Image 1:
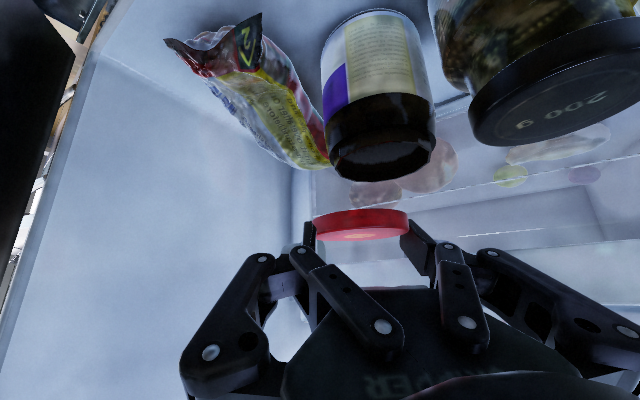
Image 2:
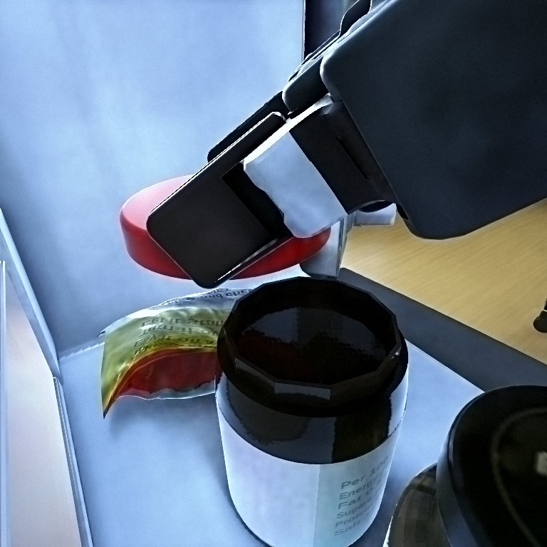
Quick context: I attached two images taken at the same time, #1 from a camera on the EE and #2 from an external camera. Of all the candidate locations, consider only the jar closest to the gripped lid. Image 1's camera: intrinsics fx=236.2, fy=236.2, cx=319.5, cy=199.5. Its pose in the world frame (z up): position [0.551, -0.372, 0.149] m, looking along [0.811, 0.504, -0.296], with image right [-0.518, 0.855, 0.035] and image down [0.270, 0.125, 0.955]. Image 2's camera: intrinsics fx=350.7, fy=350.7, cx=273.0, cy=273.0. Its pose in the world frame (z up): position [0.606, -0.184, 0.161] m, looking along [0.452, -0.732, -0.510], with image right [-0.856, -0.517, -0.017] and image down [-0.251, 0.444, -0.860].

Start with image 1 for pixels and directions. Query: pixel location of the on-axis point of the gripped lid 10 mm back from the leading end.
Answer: (359, 234)
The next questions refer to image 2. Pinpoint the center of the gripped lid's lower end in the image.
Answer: (230, 228)
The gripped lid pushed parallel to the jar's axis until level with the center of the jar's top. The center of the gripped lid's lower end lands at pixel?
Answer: (236, 299)
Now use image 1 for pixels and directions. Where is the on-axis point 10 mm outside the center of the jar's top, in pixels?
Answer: (383, 180)
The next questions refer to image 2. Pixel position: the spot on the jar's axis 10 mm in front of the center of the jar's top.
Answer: (312, 295)
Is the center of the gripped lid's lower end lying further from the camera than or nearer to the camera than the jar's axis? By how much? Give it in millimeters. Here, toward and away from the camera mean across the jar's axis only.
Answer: 13.1 mm further
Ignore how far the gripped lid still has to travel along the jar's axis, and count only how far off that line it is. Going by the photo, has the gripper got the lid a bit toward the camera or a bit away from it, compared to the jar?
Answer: A bit away from the camera, 13.1 mm.
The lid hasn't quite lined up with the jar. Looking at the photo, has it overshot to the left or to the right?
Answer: It has overshot to the left.
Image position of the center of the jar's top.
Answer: (311, 320)
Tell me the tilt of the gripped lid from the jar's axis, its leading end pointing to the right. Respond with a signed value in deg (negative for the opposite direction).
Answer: +1
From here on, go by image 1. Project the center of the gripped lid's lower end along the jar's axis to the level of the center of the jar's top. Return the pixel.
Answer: (354, 181)
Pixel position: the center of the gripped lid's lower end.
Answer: (358, 219)
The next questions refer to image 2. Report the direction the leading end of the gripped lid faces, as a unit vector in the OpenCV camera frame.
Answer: [0.03, 0.85, 0.52]
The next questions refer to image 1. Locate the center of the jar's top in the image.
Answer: (381, 165)
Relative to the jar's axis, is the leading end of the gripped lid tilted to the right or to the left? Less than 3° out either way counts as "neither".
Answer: neither
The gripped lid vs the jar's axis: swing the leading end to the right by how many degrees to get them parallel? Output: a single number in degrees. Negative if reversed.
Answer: 0
